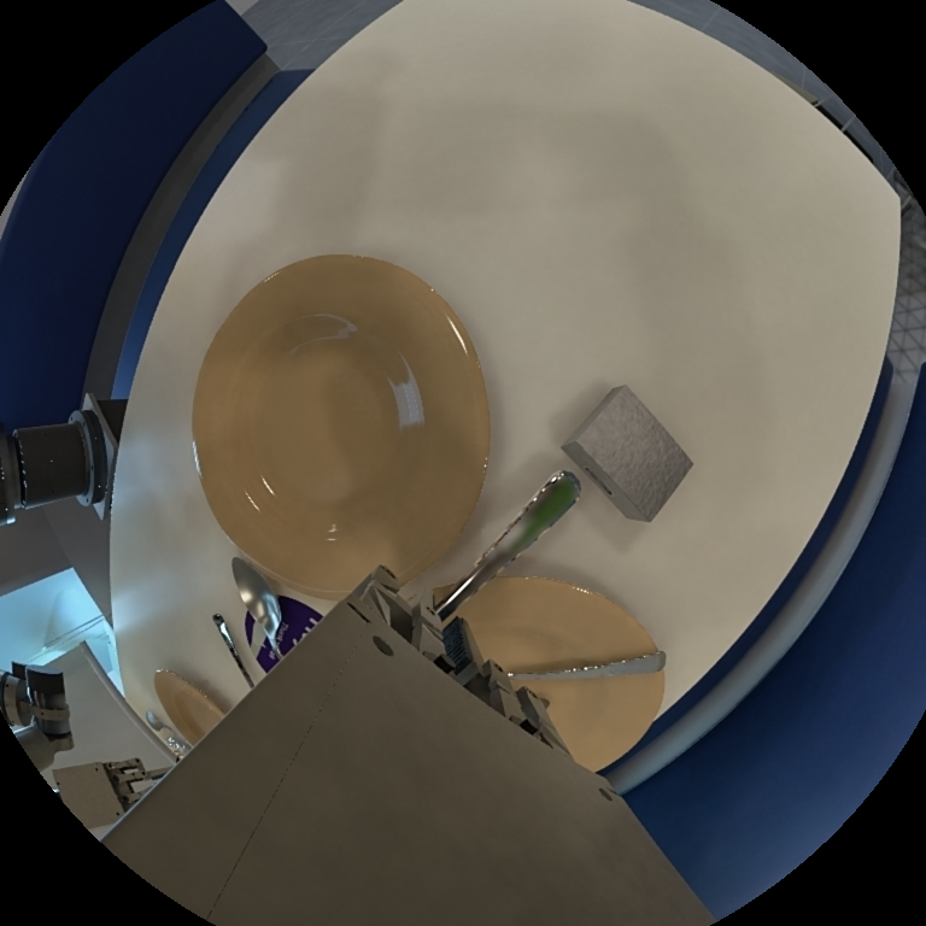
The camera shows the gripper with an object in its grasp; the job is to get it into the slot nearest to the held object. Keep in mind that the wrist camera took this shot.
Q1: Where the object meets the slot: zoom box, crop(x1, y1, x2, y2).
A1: crop(480, 400, 670, 590)
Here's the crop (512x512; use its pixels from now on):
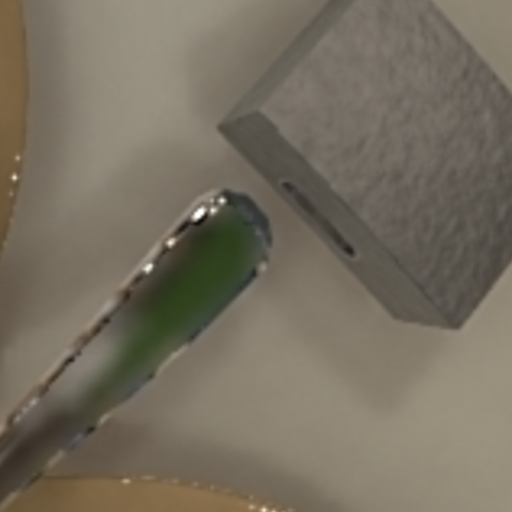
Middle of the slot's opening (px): [320, 219]
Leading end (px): [256, 207]
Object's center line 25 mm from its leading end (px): [167, 302]
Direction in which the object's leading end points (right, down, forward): [0.71, -0.70, 0.07]
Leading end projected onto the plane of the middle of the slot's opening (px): [283, 176]
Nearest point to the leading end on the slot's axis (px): [294, 250]
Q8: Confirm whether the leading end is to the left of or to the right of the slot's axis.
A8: Left
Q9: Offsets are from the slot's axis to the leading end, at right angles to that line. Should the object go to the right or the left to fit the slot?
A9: It should go to the right.
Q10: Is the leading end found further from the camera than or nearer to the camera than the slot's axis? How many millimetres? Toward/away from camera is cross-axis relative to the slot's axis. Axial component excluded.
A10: Can't tell exactly from this view: probably between 13.0 mm nearer and 3.0 mm nearer. I'd look again from closer, or from another side.
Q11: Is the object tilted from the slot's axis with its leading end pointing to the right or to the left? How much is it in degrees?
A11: 1° right
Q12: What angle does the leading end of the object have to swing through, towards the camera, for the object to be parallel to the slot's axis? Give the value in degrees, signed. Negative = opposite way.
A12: +1
